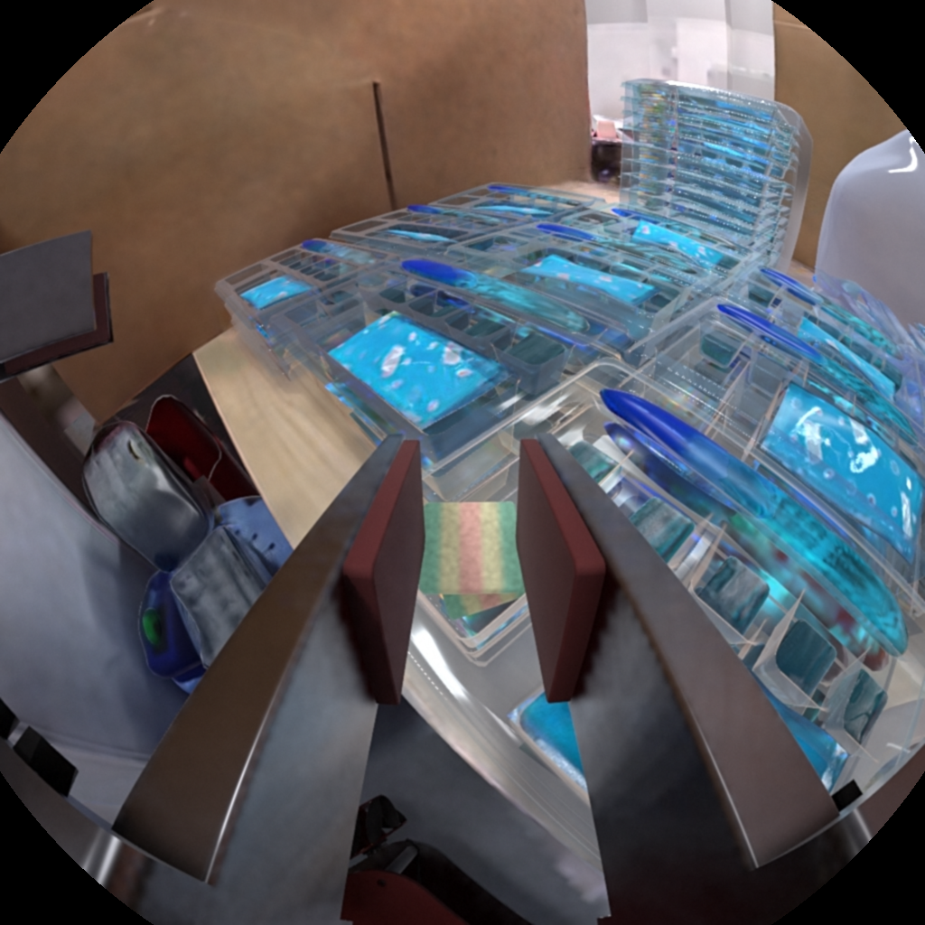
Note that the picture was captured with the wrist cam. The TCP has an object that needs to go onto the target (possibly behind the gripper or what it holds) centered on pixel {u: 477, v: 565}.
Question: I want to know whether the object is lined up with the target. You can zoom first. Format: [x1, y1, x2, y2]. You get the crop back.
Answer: [350, 450, 570, 670]
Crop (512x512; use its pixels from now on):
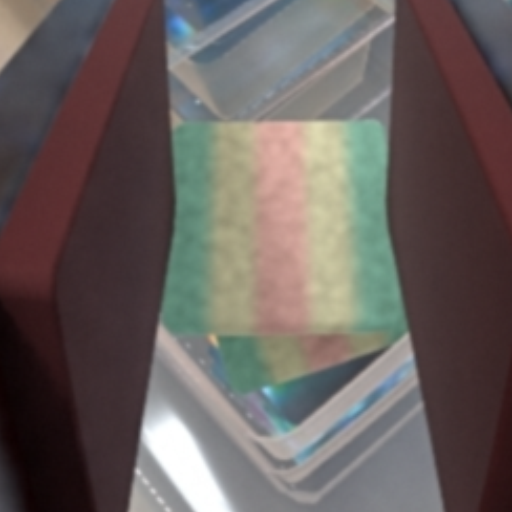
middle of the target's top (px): (296, 269)
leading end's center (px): (280, 230)
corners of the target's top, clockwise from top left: (176, 215), (353, 158), (428, 324), (231, 392)
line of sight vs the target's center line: 25°
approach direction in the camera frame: [0.10, 0.65, 0.76]
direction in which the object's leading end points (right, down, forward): [0.01, 0.66, 0.75]
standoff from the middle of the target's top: 12.5 mm
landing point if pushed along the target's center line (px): (290, 284)
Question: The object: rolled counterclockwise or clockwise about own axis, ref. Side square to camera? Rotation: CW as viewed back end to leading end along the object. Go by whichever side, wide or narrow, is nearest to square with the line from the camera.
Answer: counterclockwise
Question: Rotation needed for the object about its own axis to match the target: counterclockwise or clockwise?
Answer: counterclockwise
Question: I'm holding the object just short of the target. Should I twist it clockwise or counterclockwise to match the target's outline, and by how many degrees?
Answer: Counterclockwise, 17 degrees.
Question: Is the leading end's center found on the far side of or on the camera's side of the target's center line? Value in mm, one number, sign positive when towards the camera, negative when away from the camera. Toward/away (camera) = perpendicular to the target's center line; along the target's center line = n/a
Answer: 1.6
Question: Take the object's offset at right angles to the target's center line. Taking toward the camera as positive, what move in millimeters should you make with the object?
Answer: -1.6 mm
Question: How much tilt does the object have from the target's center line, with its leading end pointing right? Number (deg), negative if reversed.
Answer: -5
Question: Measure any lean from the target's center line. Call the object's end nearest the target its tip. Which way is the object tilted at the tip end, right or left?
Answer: Left
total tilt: 5°
